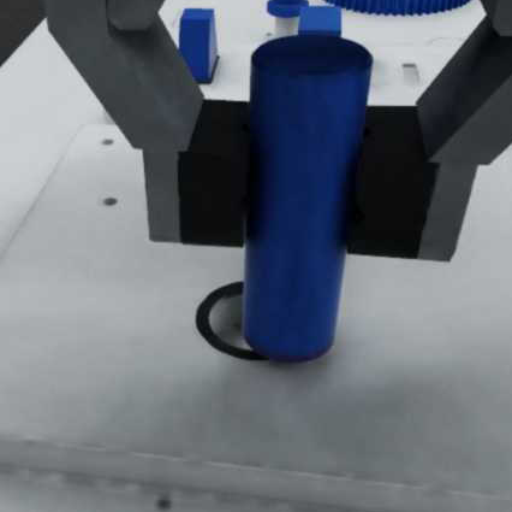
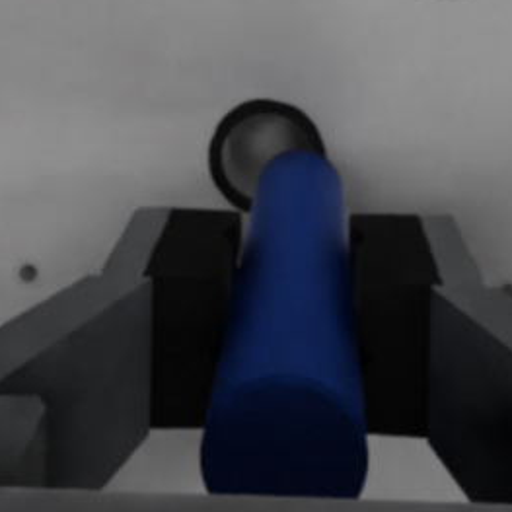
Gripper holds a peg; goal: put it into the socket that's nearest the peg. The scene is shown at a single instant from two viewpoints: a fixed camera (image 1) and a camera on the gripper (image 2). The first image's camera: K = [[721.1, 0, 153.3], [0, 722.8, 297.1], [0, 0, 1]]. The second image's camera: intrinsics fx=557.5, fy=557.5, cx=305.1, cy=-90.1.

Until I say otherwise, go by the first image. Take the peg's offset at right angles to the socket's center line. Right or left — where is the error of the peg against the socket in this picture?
Right
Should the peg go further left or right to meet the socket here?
left
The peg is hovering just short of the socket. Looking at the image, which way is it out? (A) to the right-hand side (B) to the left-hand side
A
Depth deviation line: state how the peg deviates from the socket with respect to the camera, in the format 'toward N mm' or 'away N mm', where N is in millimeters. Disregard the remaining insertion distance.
toward 5.3 mm
